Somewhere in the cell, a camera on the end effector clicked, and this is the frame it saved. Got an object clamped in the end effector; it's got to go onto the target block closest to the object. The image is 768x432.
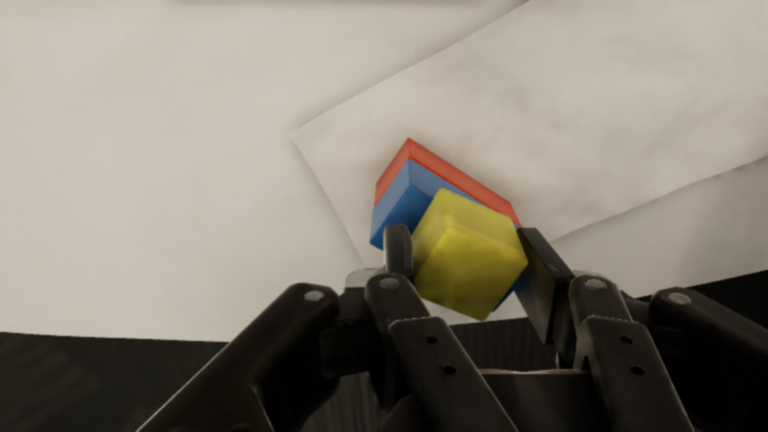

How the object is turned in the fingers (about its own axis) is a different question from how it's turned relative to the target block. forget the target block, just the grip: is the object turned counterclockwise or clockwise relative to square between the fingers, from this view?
clockwise

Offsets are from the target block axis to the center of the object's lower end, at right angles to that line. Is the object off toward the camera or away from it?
toward

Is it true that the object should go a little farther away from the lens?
Yes

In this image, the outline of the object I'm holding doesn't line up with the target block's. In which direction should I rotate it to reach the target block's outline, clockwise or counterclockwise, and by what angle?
Clockwise, 7°.

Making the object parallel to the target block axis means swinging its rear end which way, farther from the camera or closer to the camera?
closer

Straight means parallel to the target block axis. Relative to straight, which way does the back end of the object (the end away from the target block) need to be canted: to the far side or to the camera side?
Camera side
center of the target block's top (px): (454, 253)
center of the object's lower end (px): (457, 231)
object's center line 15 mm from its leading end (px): (462, 255)
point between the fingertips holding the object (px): (458, 249)
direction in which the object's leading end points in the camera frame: [0.01, -0.50, 0.86]
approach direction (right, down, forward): [0.02, -0.44, 0.90]
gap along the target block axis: 2.4 mm
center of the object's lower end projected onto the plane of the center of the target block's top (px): (456, 228)
